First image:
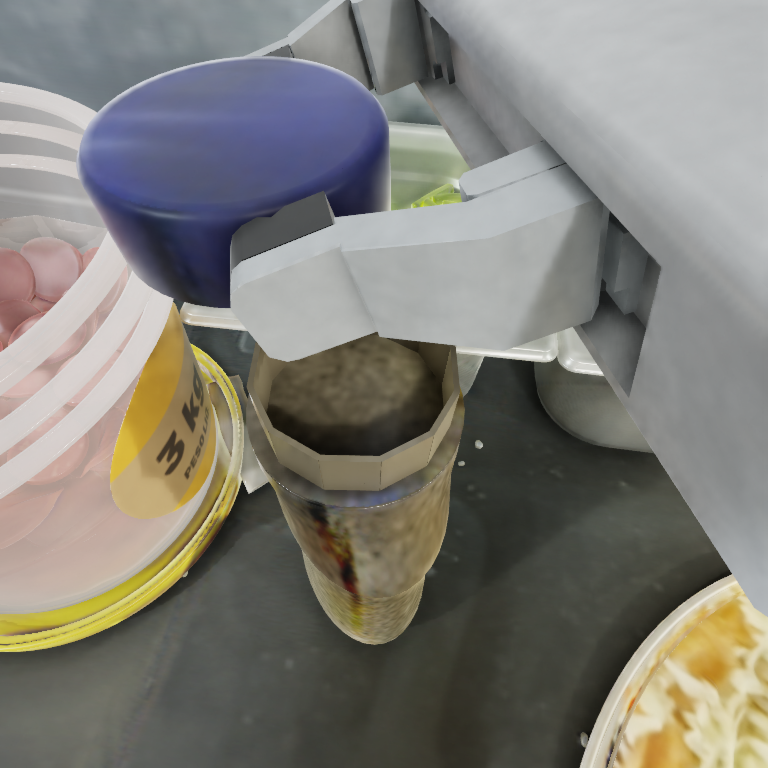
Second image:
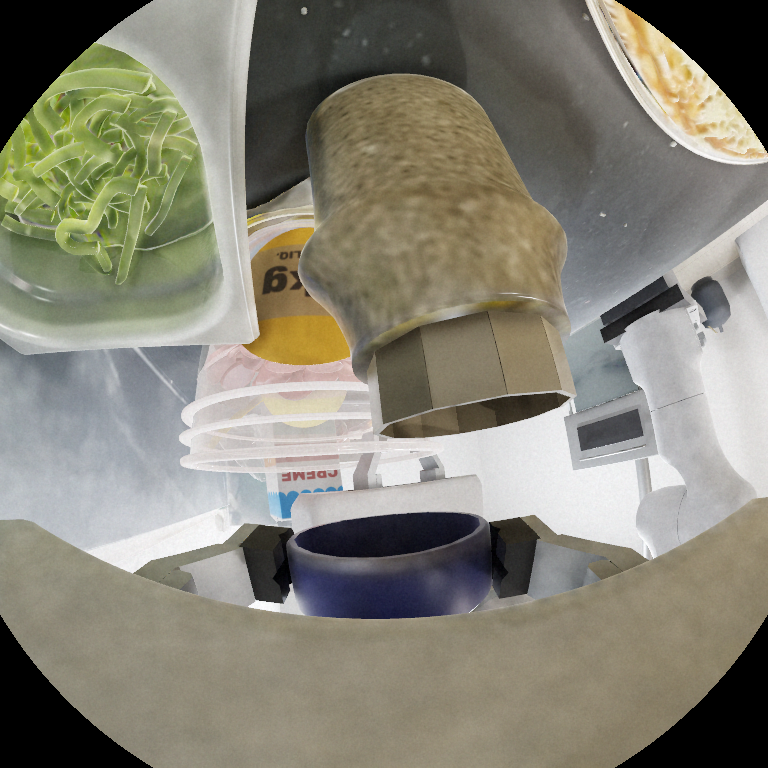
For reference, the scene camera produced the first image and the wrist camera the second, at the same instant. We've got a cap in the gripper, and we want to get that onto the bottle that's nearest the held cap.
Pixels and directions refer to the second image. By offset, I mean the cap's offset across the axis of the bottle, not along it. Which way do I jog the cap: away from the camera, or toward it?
toward
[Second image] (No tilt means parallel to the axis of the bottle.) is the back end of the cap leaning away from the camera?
yes
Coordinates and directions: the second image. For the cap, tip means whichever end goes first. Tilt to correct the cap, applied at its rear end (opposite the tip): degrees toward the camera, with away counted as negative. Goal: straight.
2°
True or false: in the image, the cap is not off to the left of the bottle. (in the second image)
False
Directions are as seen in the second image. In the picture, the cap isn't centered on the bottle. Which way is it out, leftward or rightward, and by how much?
Leftward, 27 mm
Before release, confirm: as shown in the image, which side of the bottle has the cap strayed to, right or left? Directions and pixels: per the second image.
Left
